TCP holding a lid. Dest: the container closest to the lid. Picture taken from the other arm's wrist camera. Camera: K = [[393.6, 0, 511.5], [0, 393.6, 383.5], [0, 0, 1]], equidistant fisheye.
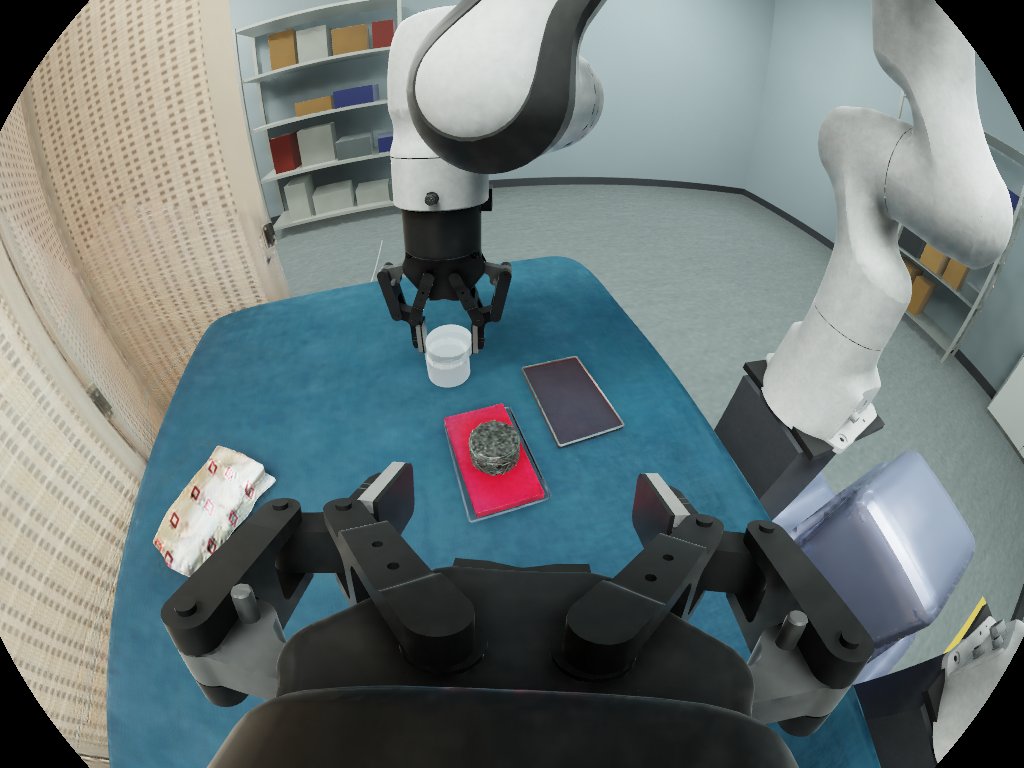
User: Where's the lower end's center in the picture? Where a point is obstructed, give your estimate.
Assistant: x=449, y=347

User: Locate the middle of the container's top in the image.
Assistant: x=446, y=350

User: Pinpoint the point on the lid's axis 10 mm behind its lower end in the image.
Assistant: x=449, y=341

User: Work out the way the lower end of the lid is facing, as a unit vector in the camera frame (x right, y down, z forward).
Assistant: [-0.03, 0.64, 0.77]

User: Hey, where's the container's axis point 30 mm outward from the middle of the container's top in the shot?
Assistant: x=444, y=330

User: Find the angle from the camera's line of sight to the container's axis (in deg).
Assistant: 51.0°

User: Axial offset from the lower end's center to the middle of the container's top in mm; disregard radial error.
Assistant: 5 mm

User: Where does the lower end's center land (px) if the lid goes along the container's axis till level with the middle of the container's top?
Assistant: x=450, y=350

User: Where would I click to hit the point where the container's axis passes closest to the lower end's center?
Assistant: x=446, y=347

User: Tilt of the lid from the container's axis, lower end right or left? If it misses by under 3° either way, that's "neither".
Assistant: neither

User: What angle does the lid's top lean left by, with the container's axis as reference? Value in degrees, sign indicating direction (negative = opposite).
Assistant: 0.0

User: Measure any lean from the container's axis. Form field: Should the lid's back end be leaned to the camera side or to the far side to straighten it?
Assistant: The back end should be leaned 6.0° to the far side.

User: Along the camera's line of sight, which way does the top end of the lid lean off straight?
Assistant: Toward the camera

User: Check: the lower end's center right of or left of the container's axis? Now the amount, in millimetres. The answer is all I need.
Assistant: right, 4 mm
